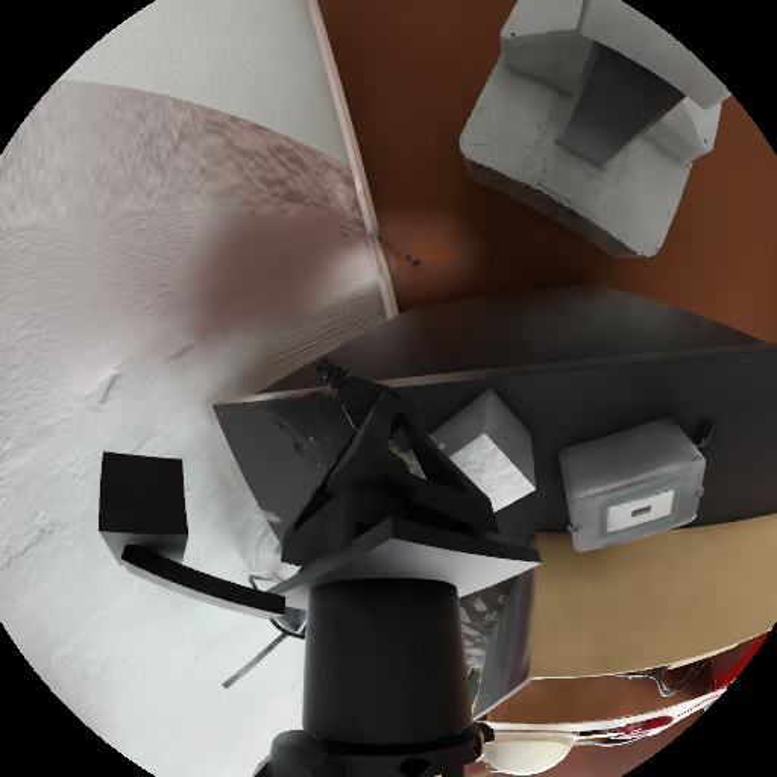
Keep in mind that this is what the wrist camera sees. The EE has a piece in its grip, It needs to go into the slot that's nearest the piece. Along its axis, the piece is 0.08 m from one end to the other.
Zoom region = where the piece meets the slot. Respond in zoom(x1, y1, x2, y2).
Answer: zoom(250, 320, 480, 550)
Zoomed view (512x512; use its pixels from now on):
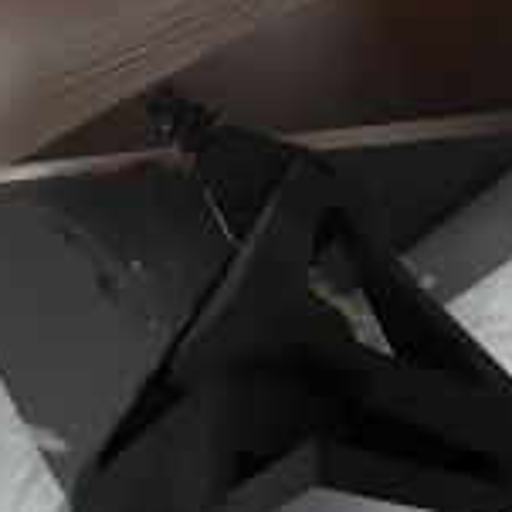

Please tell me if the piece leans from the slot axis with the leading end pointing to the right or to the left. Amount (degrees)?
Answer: right, 4°

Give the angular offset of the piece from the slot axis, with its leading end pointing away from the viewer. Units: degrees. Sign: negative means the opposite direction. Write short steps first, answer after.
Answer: If it were straight, the piece would be seen about 75° from end-on
It's seen about 74° from end-on
Its rear end leans 75 - 74 = 1° toward the viewer, so its leading end points away from the viewer
So: 1
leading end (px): [386, 296]
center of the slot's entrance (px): [388, 313]
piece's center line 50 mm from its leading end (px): [244, 173]
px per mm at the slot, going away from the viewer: 1.0
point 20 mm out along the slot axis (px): [336, 262]
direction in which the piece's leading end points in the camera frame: [0.75, 0.66, 0.05]
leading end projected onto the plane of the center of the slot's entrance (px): [396, 306]
